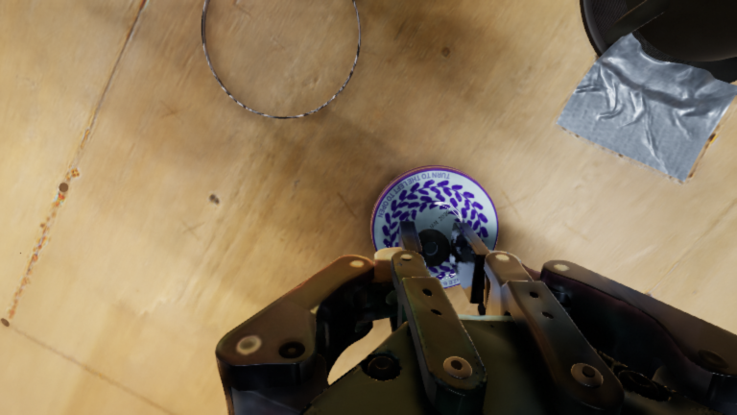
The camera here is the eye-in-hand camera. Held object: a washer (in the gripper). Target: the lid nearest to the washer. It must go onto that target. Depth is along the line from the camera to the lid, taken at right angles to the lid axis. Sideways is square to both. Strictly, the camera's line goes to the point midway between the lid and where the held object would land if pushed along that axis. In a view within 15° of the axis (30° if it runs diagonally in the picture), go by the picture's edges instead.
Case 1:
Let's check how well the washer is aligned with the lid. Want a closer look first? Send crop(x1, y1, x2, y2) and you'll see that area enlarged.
crop(310, 190, 530, 410)
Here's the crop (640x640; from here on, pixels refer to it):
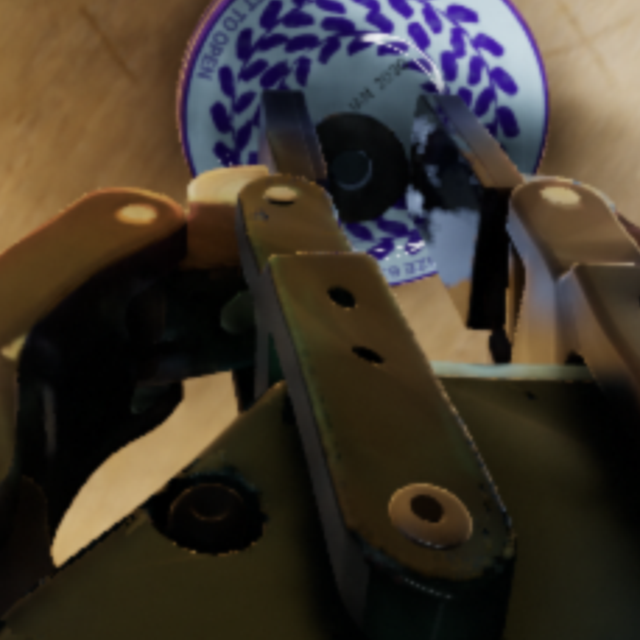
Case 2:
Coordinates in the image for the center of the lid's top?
(360, 116)
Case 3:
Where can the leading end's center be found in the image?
(349, 165)
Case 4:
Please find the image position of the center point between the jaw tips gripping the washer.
(352, 145)
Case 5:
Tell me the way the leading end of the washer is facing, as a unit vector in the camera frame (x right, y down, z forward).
[0.01, -0.19, 0.98]
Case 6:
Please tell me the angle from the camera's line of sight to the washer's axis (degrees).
20 degrees
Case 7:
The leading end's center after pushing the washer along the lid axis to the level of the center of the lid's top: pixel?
(345, 156)
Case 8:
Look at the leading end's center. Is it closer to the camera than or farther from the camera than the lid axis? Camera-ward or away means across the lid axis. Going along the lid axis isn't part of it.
Farther
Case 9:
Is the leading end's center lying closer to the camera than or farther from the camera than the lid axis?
Farther
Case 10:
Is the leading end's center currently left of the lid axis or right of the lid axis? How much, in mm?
Left, 5.1 mm
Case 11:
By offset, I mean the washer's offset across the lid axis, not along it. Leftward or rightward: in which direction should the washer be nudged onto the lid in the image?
Rightward
